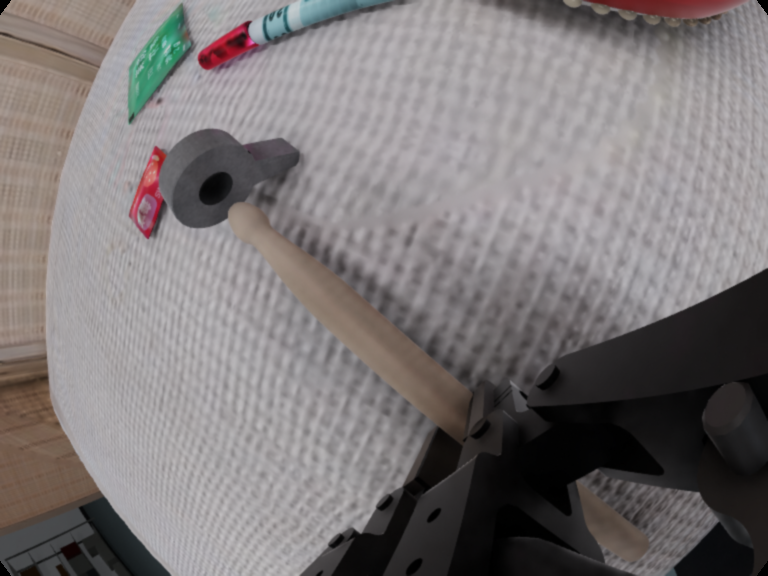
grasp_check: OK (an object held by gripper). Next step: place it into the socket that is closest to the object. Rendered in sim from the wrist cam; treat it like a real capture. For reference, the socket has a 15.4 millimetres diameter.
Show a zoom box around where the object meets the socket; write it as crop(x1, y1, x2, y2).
crop(160, 90, 330, 260)
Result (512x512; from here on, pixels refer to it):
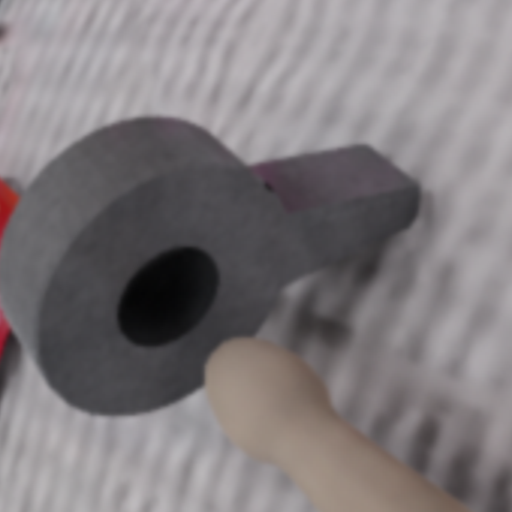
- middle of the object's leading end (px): [222, 356]
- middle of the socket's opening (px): [169, 298]
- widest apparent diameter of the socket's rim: 117 px
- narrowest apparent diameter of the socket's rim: 79 px
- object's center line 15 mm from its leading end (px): [292, 424]
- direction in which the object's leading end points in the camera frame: [-0.75, -0.65, 0.12]
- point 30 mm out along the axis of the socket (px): [288, 432]
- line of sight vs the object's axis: 54 deg
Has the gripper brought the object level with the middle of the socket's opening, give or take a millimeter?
no
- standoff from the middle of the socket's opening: 11 mm
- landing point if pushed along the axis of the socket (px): [182, 310]
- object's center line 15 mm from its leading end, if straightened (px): [283, 425]
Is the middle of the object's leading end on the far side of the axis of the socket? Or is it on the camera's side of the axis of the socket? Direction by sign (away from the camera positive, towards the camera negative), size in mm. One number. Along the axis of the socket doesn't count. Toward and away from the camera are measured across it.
4
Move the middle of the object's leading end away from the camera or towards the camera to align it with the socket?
towards
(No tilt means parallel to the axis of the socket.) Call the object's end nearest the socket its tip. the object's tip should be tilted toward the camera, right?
no
